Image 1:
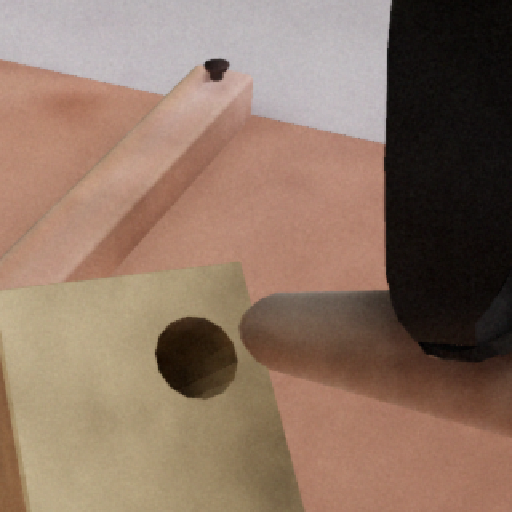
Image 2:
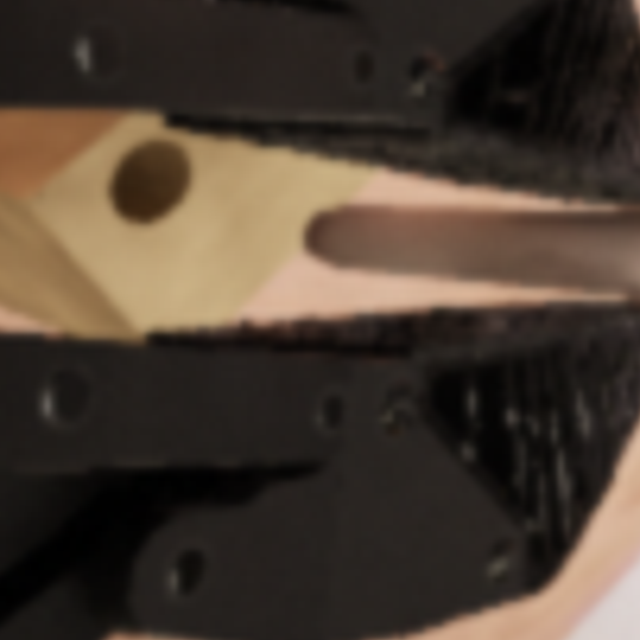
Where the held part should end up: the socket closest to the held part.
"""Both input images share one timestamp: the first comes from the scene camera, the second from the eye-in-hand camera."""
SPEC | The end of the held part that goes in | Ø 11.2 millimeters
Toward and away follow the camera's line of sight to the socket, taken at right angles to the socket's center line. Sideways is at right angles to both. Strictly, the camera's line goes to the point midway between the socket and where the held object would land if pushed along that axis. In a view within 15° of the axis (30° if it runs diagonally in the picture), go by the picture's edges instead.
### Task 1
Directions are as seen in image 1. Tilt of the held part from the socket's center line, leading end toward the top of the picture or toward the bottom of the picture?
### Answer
up
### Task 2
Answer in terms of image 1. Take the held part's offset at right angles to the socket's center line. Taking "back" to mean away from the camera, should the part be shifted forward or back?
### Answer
back
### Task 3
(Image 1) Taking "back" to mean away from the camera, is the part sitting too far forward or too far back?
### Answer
too far forward
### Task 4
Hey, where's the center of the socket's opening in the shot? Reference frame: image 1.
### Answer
(196, 357)
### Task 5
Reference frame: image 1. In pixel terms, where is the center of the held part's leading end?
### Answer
(264, 329)
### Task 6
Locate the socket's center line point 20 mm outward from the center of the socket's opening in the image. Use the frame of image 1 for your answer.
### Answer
(253, 326)
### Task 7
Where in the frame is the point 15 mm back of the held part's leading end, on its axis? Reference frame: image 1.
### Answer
(337, 338)
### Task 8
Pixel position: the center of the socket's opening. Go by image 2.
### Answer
(151, 181)
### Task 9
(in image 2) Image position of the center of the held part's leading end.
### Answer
(318, 235)
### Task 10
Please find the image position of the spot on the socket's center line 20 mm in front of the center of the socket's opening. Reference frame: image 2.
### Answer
(266, 221)
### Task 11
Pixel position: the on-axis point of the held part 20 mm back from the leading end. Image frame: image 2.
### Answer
(461, 244)
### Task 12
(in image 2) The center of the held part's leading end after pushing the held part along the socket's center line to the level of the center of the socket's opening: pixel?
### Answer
(167, 182)
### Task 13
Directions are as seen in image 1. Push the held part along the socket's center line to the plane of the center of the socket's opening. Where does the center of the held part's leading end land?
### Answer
(186, 370)
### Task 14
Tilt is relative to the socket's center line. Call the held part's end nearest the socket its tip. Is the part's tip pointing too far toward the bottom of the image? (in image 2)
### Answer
Yes
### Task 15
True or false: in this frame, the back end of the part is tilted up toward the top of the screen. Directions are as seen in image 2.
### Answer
True
